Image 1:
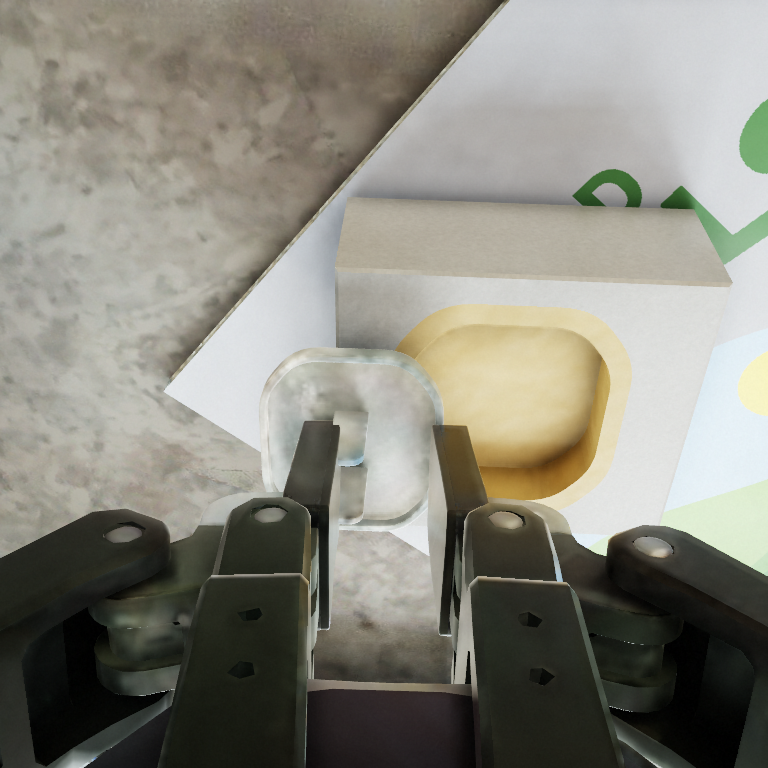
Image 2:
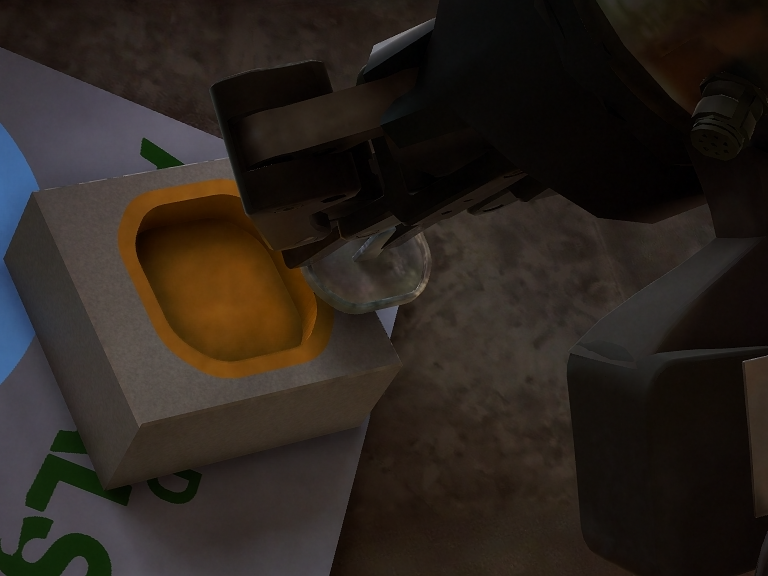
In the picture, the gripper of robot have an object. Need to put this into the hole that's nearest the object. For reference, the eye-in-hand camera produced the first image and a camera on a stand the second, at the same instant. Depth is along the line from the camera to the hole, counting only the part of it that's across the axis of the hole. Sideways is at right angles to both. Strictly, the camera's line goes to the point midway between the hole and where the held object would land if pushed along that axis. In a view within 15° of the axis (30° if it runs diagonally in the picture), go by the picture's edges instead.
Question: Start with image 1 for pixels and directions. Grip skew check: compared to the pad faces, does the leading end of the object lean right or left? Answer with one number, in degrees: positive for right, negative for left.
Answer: 2
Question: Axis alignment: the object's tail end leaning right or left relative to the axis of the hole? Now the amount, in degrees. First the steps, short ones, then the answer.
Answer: Leading end at x=351, y=438
10 mm back along its center line: x=348, y=469
If it were straight, that would be at x=347, y=474
The difference has a component of 0.9 px right
At about 5.52 px/mm, that's 0.9 / 5.52 = 0.2 mm
Its tail end leans asin(0.2 / 10) = 1° that way, so its leading end points left
=> 1° right
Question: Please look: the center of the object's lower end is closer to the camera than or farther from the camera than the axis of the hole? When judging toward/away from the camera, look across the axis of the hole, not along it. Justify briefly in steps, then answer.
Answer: Image 1: leading end at x=351, y=438, hole at x=503, y=418
Image 2: leading end at x=352, y=236, hole at x=226, y=275
Let g be the gap along the axis, d the offset away from image 1's camera, and s the offset to the right in image 1
s ≈ -29.5 mm
In image 1 it looks 1.1 mm out along the axis: 0.64 g + 0.76 d + 0.1 s = 1.1
In image 2 it looks 21.4 mm across the axis (right is positive): -0.77 d - 0.63 s = 21.4
Solving: g = 10.7 mm, d = -3.7 mm
=> Closer
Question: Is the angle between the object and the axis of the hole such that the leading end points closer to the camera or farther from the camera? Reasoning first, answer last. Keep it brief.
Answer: Leading end at x=351, y=438
10 mm back along its center line: x=348, y=469
If it were straight, that would be at x=347, y=474
The difference has a component of 5.1 px closer to the camera
At about 4.08 px/mm, that's 5.1 / 4.08 = 1.2 mm
Its tail end leans asin(1.2 / 10) = 7° that way, so its leading end points farther from the camera
=> Farther
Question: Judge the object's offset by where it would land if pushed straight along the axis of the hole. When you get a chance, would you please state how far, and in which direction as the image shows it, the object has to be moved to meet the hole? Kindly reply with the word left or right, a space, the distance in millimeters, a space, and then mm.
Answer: right 29.5 mm
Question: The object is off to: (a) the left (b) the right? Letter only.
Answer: a
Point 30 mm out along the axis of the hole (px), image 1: x=514, y=529
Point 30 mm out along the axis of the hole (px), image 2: x=267, y=203
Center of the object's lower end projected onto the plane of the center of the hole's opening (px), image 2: x=336, y=261
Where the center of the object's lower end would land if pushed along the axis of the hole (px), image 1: x=356, y=403
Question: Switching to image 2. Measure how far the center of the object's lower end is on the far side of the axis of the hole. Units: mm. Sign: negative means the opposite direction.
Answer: 21.2
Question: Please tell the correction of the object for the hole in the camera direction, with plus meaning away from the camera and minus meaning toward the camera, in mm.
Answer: -21.2 mm
